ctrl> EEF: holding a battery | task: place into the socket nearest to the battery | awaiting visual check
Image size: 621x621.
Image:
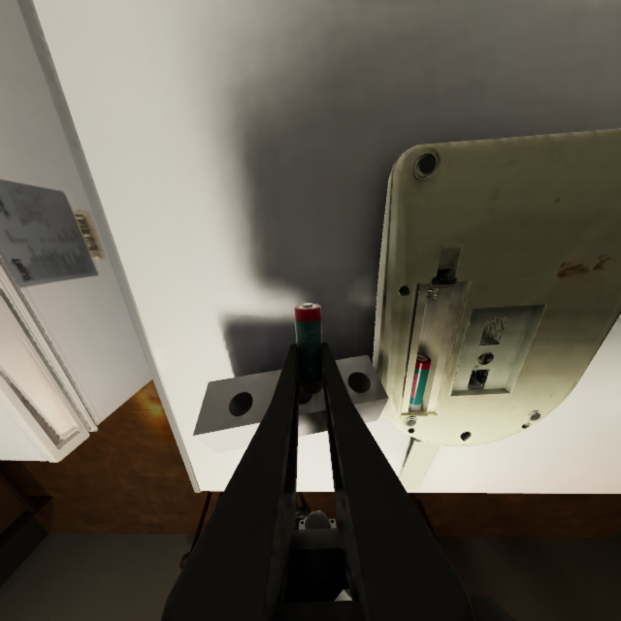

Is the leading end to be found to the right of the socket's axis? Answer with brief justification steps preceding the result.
Leading end at [311, 386], socket at [301, 392]
Gap along the axis ≈ 20.7 mm
Pushed straight in, it lands at [312, 401]
Its miss has a component of 9.8 px to the right
Scale that way ≈ 1.47 px/mm
Offset = 9.8 / 1.47 = 6.7 mm
So: Yes

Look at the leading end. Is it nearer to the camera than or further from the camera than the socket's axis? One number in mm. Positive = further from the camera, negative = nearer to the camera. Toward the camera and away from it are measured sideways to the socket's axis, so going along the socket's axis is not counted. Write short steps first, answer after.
Leading end at [311, 386], socket at [301, 392]
Gap along the axis ≈ 20.7 mm
Pushed straight in, it lands at [312, 401]
Its miss has a component of 10.7 px nearer to the camera
Scale that way ≈ 1.48 px/mm
Offset = 10.7 / 1.48 = 7.2 mm
So: -7.2

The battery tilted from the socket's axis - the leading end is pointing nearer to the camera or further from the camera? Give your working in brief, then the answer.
If it were straight, the battery would be seen about 27° from end-on
It's seen about 51° from end-on
Its tail end leans 51 - 27 = 24° further from the camera, so its leading end points nearer to the camera
So: Nearer

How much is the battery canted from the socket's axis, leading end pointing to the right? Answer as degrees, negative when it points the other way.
-4

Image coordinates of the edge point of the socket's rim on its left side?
[290, 394]

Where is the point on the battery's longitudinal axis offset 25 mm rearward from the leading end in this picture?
[309, 348]

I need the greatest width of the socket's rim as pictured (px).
23

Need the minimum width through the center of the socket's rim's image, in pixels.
22

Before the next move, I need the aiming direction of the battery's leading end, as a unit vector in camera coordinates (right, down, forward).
[0.04, 0.96, 0.28]

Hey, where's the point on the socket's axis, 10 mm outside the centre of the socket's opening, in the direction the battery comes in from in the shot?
[300, 385]
